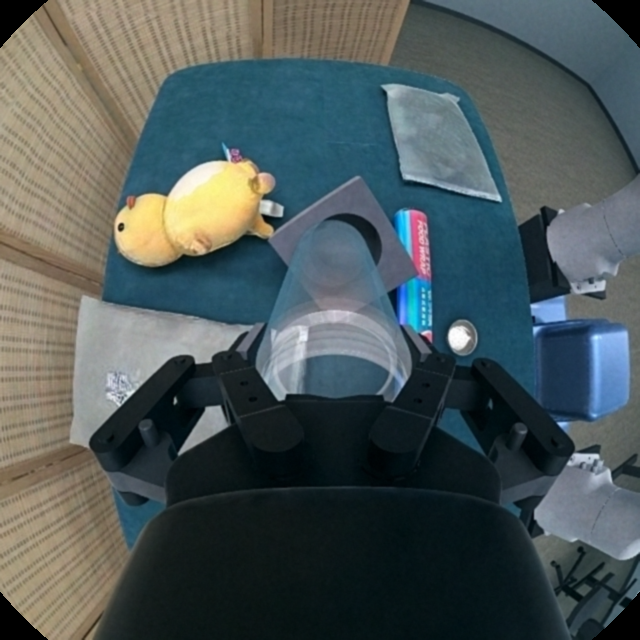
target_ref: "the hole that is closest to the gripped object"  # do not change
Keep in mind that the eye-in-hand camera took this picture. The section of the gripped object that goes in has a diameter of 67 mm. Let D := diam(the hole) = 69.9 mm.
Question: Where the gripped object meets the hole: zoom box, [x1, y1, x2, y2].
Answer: [190, 150, 510, 470]
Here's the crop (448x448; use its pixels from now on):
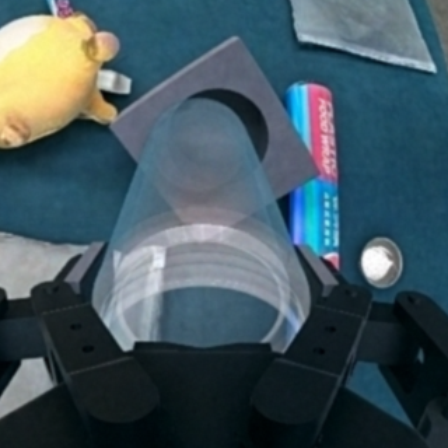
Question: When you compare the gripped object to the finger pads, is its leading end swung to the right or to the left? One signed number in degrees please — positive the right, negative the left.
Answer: 0
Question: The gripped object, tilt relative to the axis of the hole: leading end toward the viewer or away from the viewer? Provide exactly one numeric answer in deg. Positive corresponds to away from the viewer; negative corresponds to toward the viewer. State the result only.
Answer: -1
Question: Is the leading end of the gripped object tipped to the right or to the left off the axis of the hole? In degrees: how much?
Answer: 1° left
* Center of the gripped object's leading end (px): x=198, y=145
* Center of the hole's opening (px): x=217, y=139
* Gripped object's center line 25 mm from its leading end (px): x=199, y=157
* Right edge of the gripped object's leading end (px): x=247, y=142
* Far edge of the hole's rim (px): x=220, y=186
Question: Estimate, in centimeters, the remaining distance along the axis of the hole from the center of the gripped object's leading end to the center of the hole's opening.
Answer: Hard to tell from this far: roughly 0.00 to 1.10 cm. A closer look would settle it.
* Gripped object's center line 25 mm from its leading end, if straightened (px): x=198, y=156
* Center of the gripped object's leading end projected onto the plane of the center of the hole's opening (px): x=198, y=143
